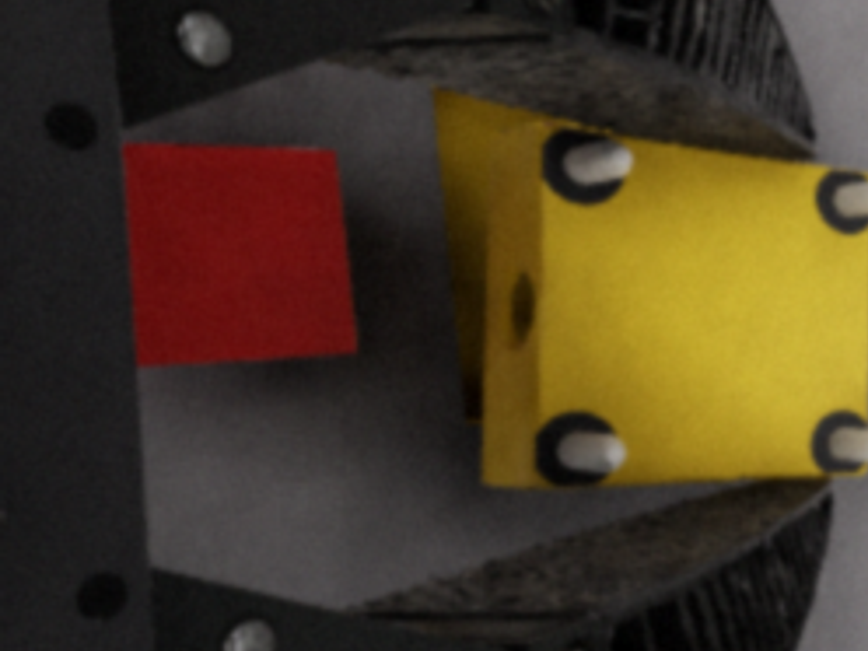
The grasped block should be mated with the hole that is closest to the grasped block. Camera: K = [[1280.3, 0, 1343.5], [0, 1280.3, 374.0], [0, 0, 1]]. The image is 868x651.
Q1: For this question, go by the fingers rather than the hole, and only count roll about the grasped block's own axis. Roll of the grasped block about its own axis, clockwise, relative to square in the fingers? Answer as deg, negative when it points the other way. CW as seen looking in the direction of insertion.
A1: 4
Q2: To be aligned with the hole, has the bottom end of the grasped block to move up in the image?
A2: yes
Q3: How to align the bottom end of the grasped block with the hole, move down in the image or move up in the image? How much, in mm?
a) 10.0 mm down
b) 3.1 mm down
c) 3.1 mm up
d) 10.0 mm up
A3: d
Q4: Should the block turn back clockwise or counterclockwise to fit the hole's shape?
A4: counterclockwise
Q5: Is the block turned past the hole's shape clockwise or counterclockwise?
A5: clockwise
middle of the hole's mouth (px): x=632, y=251
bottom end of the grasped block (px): x=661, y=318
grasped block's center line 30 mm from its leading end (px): x=762, y=313
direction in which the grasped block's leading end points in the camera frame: [-0.78, -0.01, 0.62]
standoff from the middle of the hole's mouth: 8.8 mm
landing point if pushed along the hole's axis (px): x=635, y=318
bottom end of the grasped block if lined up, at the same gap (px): x=657, y=249
